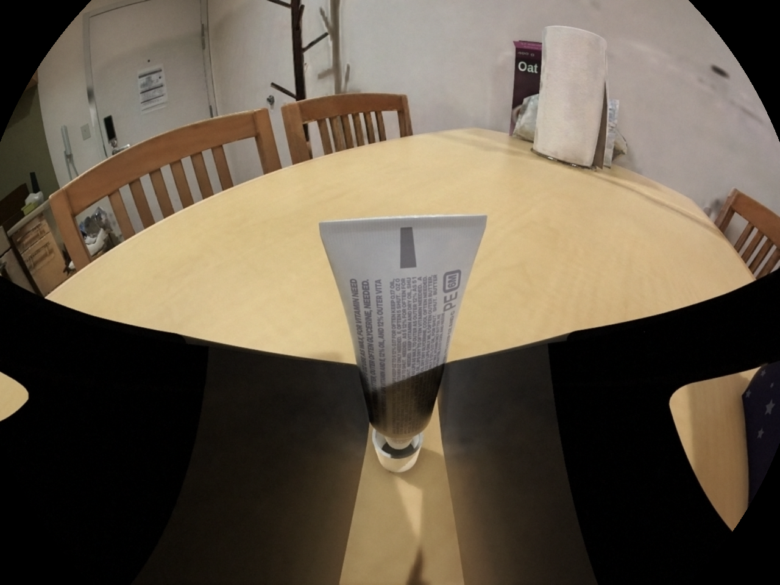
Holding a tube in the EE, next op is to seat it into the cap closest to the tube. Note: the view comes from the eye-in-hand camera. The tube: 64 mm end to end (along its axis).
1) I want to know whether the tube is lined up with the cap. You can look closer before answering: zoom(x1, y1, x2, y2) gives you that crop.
zoom(330, 350, 460, 480)
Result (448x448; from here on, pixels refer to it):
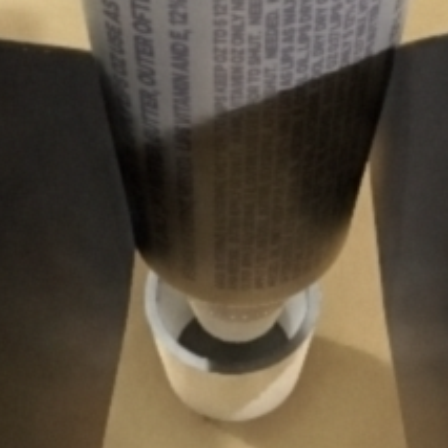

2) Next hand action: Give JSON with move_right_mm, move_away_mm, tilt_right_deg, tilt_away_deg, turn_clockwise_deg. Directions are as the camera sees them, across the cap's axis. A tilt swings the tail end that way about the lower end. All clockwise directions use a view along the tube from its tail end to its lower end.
{"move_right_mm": -0.4, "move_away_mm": 1.9, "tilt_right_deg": -1, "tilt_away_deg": -5, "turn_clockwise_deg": 0}
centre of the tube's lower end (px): (236, 309)
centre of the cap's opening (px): (232, 294)
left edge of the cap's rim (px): (156, 292)
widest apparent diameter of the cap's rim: 151 px
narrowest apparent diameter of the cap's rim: 132 px
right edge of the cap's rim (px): (308, 294)
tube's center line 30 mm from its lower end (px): (246, 89)
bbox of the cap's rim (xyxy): [157, 229, 307, 362]
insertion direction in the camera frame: [0.02, 0.77, 0.63]
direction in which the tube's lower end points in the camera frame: [0.00, 0.83, 0.56]
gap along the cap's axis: 1.2 mm
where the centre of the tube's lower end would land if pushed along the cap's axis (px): (236, 314)
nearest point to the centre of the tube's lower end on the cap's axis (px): (232, 289)
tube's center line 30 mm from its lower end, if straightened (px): (241, 126)
